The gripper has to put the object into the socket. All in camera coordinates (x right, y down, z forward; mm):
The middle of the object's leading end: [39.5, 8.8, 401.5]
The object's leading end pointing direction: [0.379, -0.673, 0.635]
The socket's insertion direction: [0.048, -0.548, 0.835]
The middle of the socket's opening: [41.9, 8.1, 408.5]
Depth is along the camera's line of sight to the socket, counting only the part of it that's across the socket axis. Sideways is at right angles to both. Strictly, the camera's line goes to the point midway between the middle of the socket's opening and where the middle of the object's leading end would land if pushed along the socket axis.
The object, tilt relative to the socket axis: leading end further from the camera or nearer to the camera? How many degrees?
11° nearer
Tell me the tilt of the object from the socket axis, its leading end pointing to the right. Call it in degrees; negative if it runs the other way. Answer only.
21
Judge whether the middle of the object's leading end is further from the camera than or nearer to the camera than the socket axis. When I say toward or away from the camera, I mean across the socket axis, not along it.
nearer
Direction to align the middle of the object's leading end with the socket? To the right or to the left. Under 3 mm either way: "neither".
neither
